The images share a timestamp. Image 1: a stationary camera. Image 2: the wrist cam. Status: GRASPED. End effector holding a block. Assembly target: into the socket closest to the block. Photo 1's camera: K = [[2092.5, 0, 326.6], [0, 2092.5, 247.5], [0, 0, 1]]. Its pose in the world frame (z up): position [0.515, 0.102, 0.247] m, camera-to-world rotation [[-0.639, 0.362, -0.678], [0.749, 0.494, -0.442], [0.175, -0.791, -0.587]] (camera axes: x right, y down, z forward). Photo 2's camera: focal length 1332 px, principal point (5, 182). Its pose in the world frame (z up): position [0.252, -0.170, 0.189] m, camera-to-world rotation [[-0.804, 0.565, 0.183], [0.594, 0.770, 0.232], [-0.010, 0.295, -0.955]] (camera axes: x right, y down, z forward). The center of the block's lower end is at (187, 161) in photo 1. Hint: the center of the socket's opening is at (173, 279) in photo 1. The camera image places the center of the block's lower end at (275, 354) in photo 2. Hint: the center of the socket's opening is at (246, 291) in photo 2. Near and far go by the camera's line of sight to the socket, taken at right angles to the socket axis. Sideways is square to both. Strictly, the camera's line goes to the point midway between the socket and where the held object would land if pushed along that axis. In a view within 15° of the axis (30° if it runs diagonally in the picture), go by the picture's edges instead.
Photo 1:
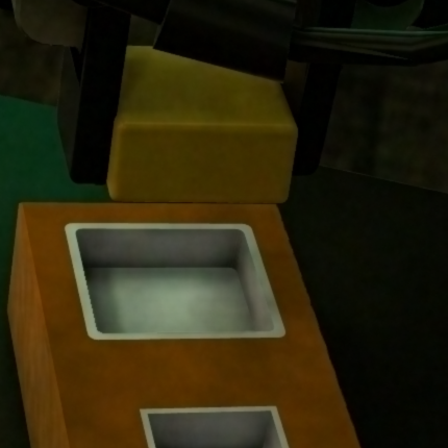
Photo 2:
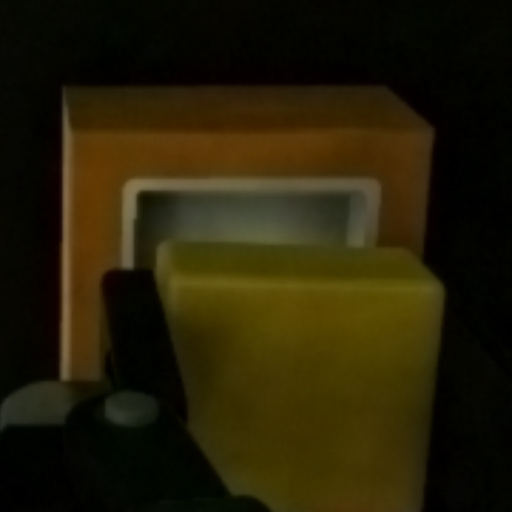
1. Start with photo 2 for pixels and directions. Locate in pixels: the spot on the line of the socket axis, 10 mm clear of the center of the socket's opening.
(258, 317)
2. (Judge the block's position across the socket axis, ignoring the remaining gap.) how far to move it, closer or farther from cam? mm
farther, 1.8 mm
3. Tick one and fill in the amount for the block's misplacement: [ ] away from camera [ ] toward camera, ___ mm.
Toward camera, 1.8 mm
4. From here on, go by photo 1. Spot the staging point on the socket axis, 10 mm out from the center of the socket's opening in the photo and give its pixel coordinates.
(180, 236)
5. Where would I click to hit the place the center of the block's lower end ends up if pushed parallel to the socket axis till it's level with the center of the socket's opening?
(168, 273)
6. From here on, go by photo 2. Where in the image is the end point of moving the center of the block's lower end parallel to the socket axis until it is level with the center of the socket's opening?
(242, 280)
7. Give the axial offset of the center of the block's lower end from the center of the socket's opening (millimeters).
26.0
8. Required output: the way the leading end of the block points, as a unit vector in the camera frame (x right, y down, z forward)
[0.02, -0.22, 0.97]
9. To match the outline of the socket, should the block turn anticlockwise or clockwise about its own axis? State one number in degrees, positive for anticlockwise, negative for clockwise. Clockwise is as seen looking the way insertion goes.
2
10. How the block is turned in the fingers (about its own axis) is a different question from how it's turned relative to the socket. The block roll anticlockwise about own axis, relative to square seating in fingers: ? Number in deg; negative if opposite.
-1
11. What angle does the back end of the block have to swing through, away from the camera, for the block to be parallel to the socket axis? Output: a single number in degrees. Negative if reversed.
4
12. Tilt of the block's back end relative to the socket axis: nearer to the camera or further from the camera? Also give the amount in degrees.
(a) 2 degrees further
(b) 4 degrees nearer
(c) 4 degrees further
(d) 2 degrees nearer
b
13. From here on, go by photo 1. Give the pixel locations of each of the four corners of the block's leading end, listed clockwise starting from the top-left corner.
(89, 118), (258, 121), (288, 206), (109, 204)
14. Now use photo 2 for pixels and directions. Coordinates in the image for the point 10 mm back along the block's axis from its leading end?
(289, 383)
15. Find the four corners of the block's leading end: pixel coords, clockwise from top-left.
(156, 236), (412, 245), (389, 467), (144, 458)
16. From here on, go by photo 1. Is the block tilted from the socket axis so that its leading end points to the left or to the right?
right
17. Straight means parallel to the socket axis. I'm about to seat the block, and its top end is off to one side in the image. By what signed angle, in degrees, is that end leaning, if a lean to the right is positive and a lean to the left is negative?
-2°
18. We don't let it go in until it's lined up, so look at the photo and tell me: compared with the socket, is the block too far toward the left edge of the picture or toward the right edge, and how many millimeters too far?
Toward the left edge, 1.1 mm
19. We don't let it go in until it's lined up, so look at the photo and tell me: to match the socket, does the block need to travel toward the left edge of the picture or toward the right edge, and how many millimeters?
Toward the right edge, 1.1 mm
